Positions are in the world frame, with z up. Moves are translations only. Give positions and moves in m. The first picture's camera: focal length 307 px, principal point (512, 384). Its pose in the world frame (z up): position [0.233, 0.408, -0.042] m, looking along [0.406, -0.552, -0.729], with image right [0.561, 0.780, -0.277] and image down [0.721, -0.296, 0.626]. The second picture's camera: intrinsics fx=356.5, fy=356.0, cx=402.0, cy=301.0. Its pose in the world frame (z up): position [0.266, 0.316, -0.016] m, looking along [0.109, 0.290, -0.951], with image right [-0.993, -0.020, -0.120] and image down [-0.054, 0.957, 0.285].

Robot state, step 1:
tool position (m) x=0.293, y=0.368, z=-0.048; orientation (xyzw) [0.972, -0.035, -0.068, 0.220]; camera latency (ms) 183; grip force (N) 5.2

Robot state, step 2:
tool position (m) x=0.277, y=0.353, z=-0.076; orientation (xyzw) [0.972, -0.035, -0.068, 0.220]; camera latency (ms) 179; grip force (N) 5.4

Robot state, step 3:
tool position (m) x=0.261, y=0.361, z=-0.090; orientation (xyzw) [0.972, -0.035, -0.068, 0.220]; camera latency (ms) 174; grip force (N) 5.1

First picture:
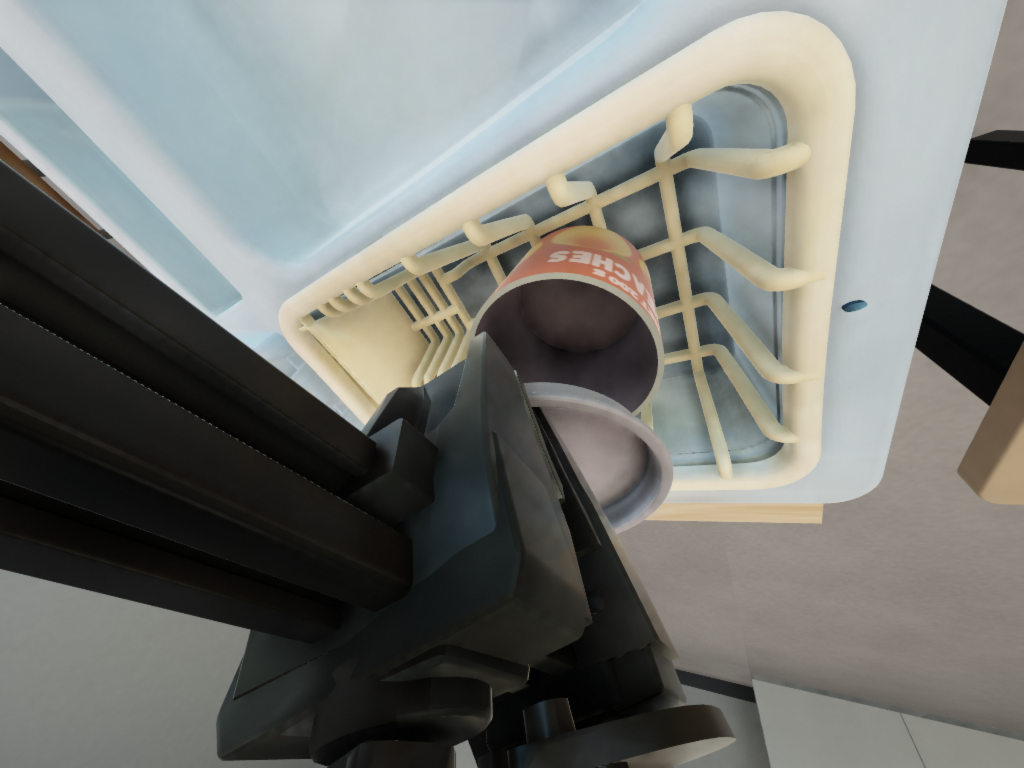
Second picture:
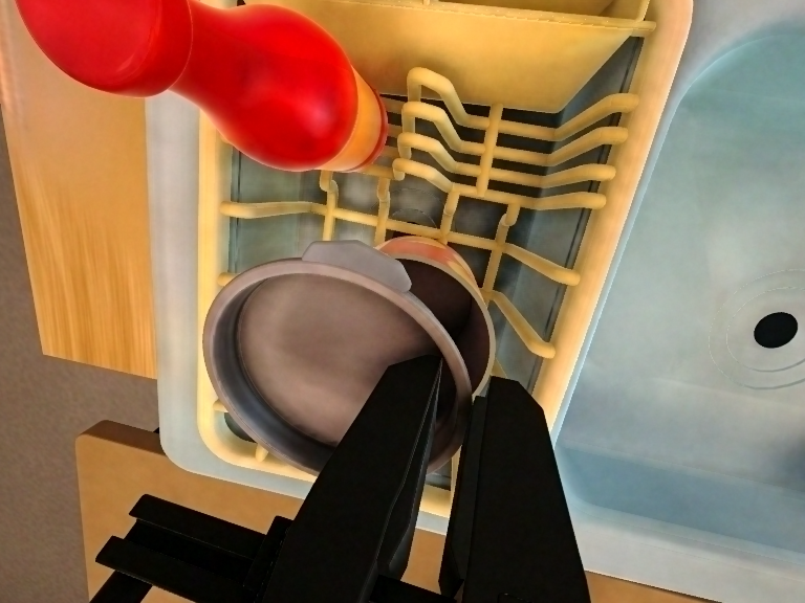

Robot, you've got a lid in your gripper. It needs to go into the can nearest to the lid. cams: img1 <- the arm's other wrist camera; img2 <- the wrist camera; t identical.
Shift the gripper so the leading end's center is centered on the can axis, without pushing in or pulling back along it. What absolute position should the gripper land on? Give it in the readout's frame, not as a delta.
x=0.251, y=0.367, z=-0.090
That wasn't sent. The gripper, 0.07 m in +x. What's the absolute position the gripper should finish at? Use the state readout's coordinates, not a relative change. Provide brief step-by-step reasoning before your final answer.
Now at x=0.261, y=0.361, z=-0.090
Move by x=0.070, y=0.000, z=0.000
x: 0.261 + 0.070 = 0.331
y: 0.361 + 0.000 = 0.361
z: -0.090 + 0.000 = -0.090
Answer: x=0.331, y=0.361, z=-0.090
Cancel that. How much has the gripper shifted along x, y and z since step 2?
x=-0.016, y=0.008, z=-0.014
